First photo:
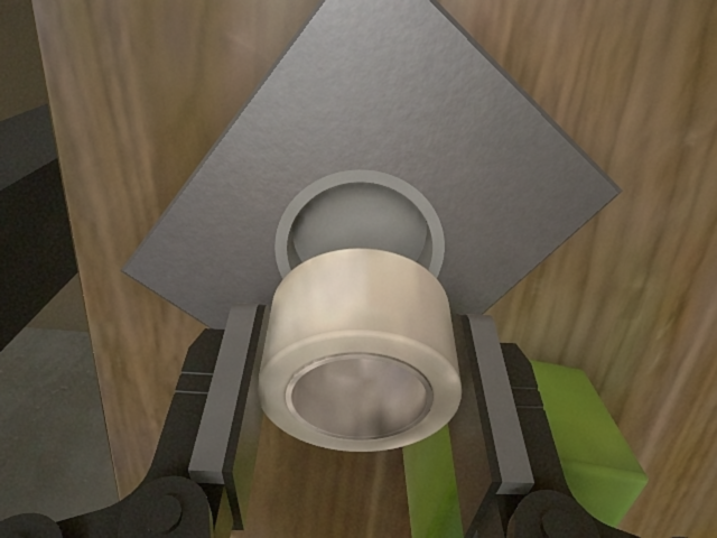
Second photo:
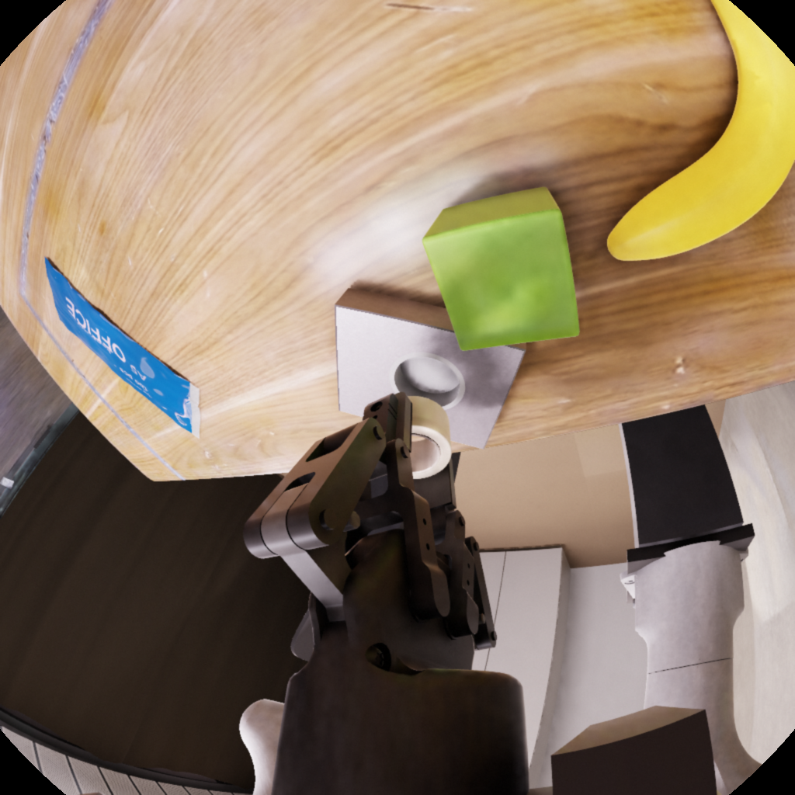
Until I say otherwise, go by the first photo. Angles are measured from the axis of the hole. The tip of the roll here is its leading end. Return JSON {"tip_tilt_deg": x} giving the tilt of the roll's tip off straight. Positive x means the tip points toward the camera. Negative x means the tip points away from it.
{"tip_tilt_deg": 15}
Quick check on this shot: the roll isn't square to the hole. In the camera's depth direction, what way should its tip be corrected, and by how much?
Away from the camera, 15°
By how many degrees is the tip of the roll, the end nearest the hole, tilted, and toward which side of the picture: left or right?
2° to the right
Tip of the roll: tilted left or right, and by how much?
Right by 2°
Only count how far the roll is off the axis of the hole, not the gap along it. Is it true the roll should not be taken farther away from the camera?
No
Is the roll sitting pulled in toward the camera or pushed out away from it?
Pulled in toward the camera, 0.6 mm.
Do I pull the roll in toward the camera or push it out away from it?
Push it out away from the camera, 0.6 mm.
